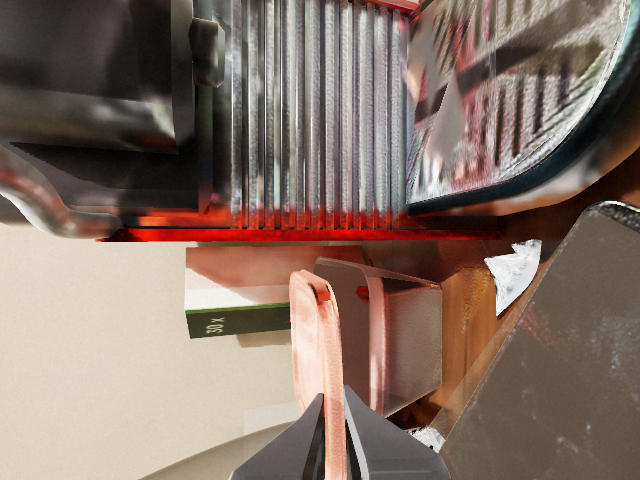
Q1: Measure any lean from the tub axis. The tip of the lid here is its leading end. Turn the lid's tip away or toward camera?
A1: away

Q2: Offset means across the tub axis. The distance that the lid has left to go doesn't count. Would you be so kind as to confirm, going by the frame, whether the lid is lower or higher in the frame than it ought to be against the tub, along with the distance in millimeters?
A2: Lower, 16 mm

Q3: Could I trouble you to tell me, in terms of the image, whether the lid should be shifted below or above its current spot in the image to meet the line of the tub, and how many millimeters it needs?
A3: Above, 16 mm

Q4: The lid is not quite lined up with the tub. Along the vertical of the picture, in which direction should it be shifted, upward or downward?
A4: Upward

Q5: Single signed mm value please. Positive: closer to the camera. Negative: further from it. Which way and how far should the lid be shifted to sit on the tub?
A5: -9

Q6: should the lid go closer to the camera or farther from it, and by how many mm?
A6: farther from the camera, 9 mm

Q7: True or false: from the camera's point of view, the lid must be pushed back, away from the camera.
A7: True
